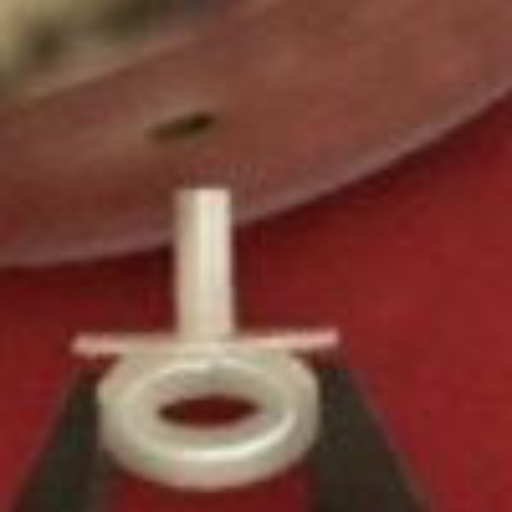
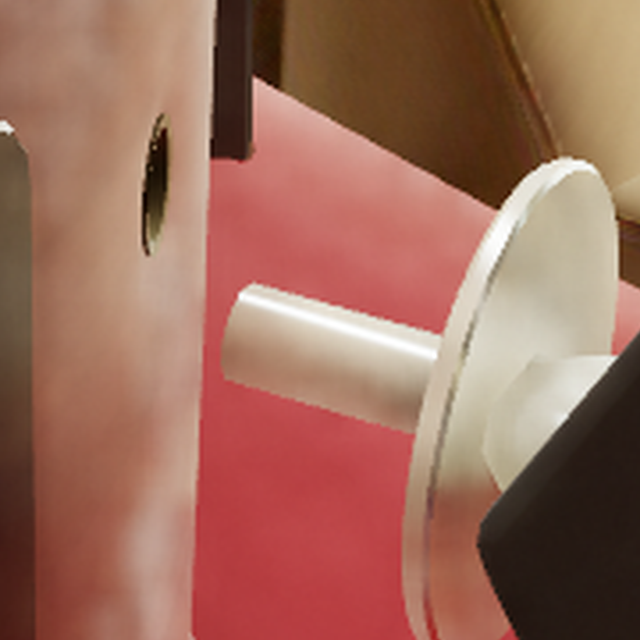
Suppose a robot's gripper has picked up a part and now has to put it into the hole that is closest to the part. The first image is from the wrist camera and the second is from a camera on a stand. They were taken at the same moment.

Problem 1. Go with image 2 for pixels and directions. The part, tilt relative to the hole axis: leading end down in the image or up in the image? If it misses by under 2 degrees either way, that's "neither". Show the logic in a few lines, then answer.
Leading end at [242, 332]
10 mm back along its center line: [411, 380]
If it were straight, that would be at [425, 352]
The difference has a component of 28.6 px down in the image
At about 18.69 px/mm, that's 28.6 / 18.69 = 1.5 mm
Its tail end leans asin(1.5 / 10) = 9° that way, so its leading end points up in the image
Answer: up
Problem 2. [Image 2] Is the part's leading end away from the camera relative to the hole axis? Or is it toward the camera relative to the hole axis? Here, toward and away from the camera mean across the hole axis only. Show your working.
Image 2: leading end at [242, 332], hole at [161, 185]
Image 1: leading end at [201, 191], hole at [183, 130]
Let g be the gap along the axis, d the offset away from image 2's camera, and s the offset downward in image 2
s ≈ 7.5 mm
In image 2 it looks 5.2 mm out along the axis: 0.99 g + 0.15 d = 5.2
In image 1 it looks -0.3 mm across the axis (right is positive): 0.97 d - 0.24 s = -0.3
Solving: g = 5.0 mm, d = 1.5 mm
Answer: away
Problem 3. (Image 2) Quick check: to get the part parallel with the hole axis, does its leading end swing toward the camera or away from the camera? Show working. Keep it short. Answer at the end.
If it were straight, the part would be seen about 83° from end-on
It's seen about 69° from end-on
Its tail end leans 83 - 69 = 14° toward the camera, so its leading end points away from the camera
Answer: toward
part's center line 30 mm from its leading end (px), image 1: [210, 473]
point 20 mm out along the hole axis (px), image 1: [246, 320]
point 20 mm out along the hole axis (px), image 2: [527, 222]
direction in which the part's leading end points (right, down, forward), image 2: [-0.87, -0.20, 0.44]
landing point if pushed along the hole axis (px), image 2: [152, 322]
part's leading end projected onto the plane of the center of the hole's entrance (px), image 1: [186, 147]
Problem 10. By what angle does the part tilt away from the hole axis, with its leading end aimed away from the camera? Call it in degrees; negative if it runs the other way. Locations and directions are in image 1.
-5
